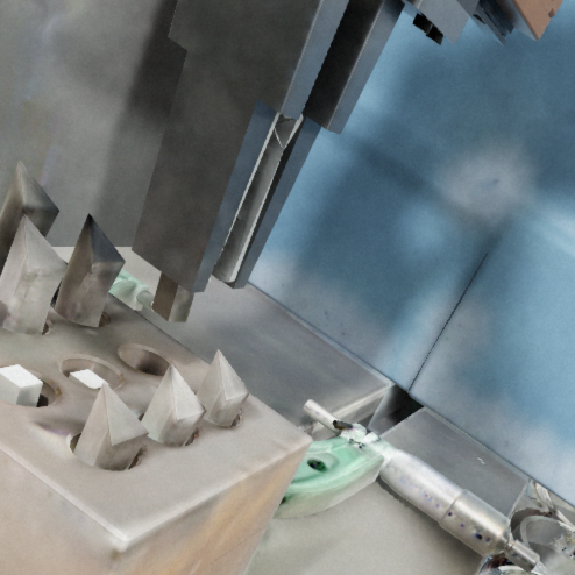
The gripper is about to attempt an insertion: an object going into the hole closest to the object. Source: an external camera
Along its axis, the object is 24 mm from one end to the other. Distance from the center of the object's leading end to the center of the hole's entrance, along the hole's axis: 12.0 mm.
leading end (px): (170, 315)
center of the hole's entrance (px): (147, 359)
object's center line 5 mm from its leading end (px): (176, 295)
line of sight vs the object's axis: 69°
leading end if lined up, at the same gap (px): (163, 315)
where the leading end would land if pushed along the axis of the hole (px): (154, 359)

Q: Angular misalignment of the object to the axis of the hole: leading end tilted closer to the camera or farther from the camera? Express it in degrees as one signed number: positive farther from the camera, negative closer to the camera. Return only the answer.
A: -2

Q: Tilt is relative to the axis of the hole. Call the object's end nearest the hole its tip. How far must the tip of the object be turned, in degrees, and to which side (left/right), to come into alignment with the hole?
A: 3 degrees, left

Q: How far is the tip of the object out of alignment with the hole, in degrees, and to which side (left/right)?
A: 3 degrees, right

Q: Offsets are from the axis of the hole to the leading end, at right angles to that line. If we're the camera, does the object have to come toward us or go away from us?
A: toward us

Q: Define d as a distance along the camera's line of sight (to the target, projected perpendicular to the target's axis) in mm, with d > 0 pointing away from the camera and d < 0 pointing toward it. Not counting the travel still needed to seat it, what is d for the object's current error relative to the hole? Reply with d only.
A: 1.3

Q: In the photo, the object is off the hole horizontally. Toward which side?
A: The right side
